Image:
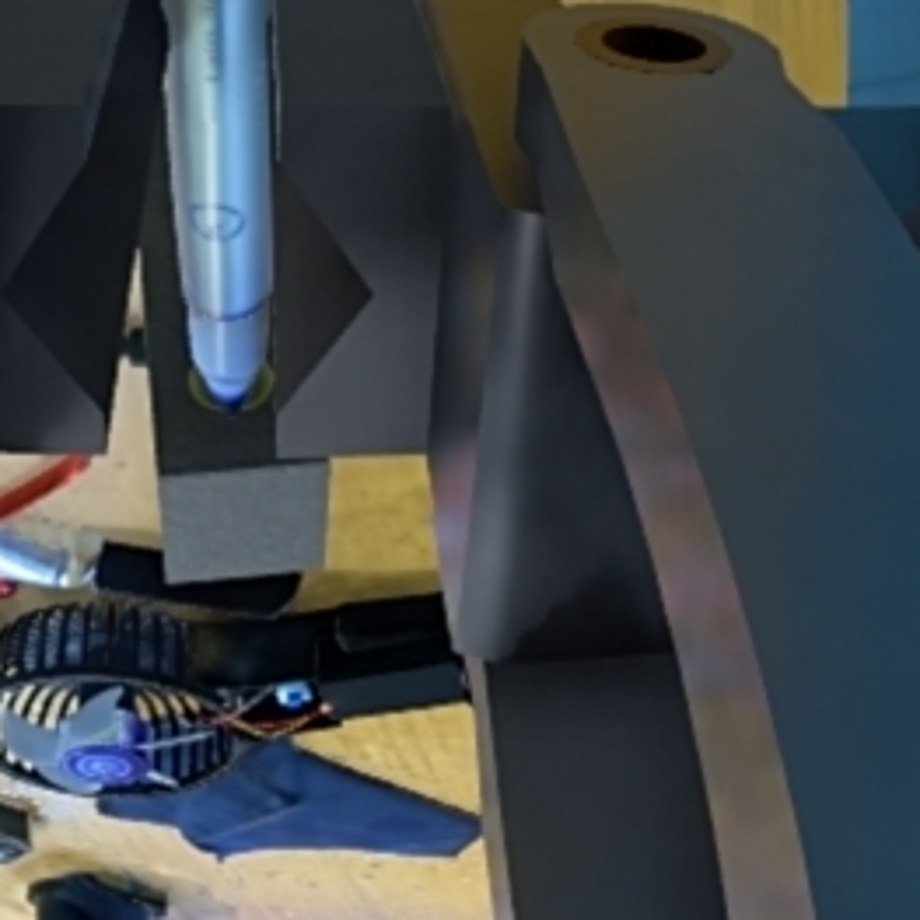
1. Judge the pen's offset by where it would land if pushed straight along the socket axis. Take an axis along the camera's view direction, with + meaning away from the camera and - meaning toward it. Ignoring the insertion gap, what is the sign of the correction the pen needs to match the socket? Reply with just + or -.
+
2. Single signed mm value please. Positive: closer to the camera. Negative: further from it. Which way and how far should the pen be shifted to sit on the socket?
-6.6
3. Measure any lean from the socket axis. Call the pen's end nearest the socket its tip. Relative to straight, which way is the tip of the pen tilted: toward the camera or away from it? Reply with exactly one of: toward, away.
away
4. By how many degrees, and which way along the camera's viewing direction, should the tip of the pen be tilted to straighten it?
7° toward the camera
